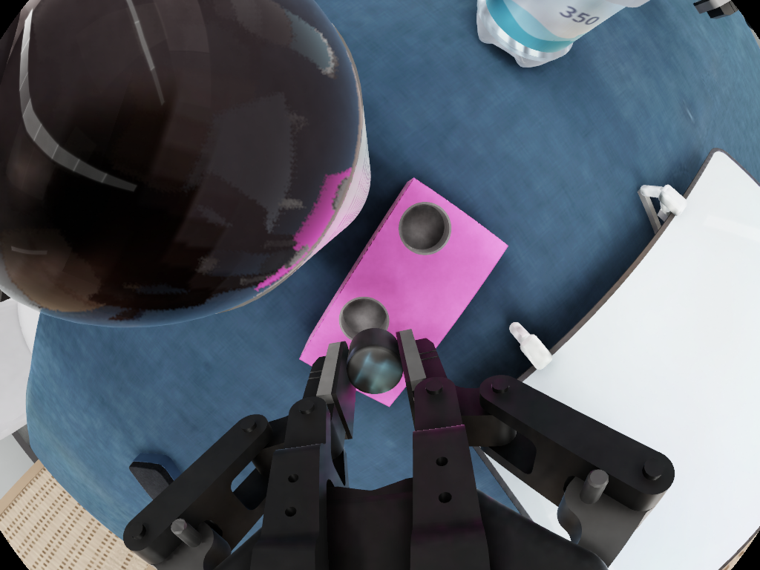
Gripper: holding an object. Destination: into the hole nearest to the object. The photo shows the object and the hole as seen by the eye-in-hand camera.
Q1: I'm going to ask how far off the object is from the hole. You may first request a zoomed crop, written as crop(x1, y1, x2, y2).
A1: crop(300, 250, 430, 380)
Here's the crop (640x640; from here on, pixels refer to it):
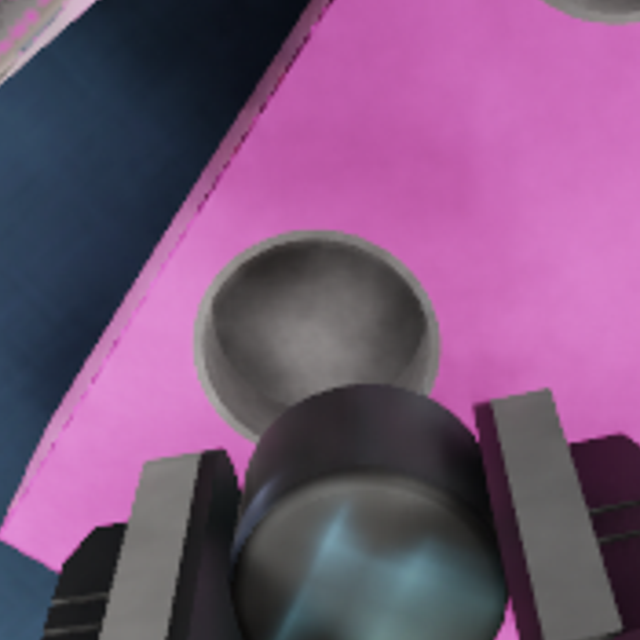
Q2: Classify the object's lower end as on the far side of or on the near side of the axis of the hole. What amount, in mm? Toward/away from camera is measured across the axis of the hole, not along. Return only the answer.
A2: 5.6 mm to the far side
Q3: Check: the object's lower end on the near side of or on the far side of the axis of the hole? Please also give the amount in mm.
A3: 5.6 mm to the far side
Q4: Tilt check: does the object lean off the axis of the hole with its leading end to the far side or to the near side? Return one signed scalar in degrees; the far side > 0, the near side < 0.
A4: 0
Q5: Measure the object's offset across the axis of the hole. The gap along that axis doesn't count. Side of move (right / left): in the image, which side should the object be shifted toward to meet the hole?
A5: Left
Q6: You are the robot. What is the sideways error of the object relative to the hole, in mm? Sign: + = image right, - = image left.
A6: +5.4 mm
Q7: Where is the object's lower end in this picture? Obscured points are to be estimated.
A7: (368, 498)
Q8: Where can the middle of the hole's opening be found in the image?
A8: (316, 348)
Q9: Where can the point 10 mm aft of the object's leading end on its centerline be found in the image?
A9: (368, 551)
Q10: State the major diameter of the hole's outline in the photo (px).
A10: 228
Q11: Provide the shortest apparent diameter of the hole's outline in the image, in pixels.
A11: 211
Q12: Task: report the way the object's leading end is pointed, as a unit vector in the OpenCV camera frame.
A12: [-0.02, -0.25, 0.97]
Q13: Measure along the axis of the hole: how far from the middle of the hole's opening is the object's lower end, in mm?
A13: 21.8 mm
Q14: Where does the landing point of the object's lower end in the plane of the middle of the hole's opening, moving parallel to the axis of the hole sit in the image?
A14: (367, 401)
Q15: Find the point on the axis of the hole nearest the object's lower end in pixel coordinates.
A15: (308, 438)
